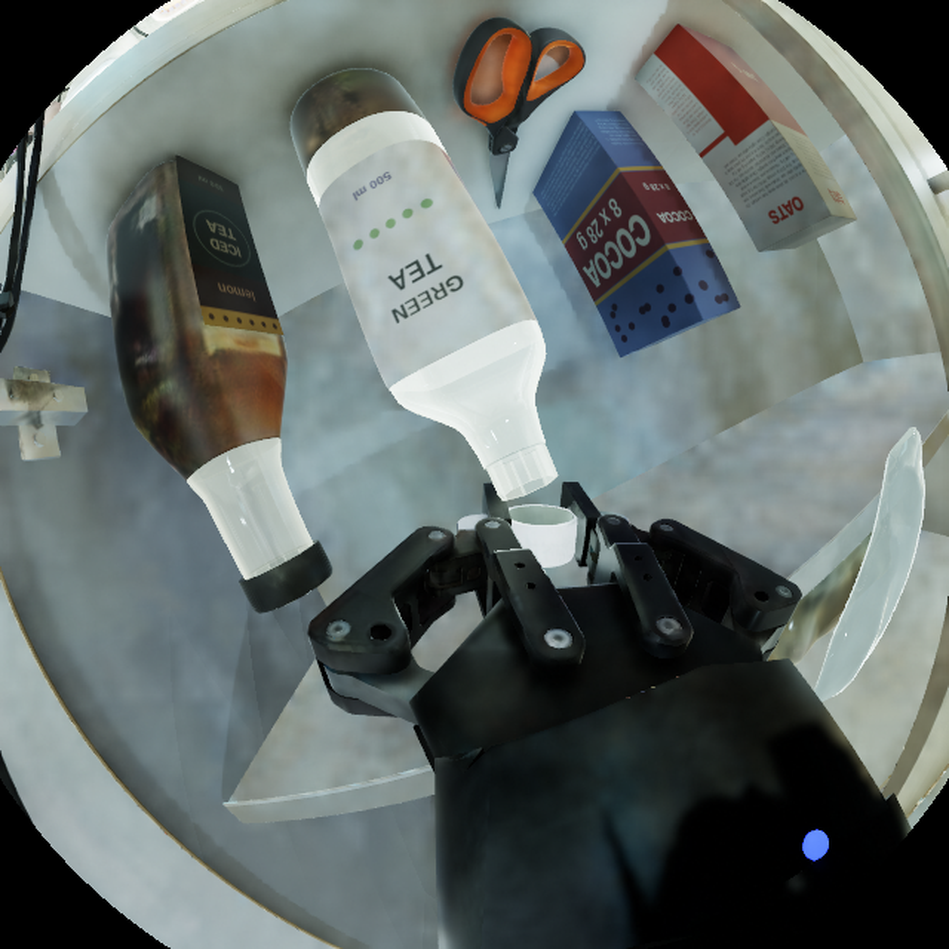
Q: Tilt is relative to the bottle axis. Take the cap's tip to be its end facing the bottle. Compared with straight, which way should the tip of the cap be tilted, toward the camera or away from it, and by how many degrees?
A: Away from the camera, 3°
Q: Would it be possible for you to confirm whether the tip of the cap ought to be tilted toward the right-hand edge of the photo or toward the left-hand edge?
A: It ought to be tilted toward the left-hand edge.
